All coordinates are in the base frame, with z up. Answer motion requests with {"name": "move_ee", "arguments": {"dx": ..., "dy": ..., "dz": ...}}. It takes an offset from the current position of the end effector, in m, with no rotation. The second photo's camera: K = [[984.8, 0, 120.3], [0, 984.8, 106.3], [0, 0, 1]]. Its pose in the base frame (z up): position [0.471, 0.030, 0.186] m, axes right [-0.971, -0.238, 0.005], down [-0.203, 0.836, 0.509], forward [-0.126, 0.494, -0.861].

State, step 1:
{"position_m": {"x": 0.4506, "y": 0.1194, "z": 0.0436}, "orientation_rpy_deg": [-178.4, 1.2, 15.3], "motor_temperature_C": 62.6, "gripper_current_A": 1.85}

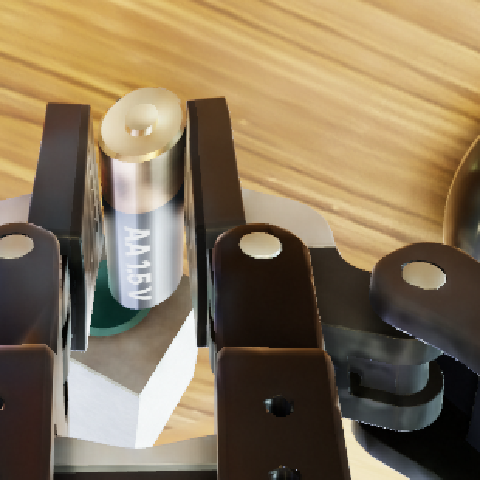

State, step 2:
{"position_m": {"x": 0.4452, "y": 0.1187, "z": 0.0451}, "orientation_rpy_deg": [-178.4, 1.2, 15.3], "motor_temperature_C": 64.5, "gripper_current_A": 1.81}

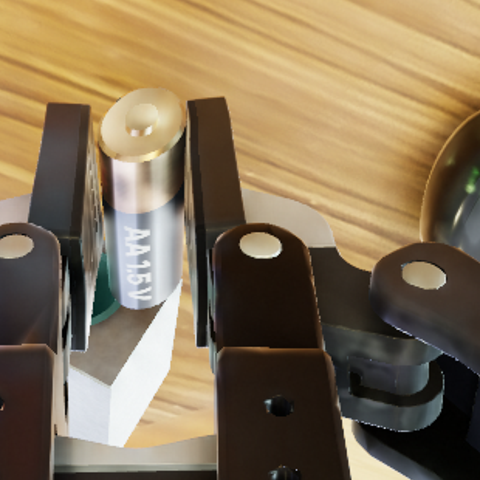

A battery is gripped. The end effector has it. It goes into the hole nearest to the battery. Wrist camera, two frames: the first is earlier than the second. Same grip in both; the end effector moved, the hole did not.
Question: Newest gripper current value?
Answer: 1.81 A

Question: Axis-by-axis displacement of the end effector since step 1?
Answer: {"x": -0.0054, "y": -0.0007, "z": 0.0015}

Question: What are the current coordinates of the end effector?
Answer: {"x": 0.4452, "y": 0.1187, "z": 0.0451}
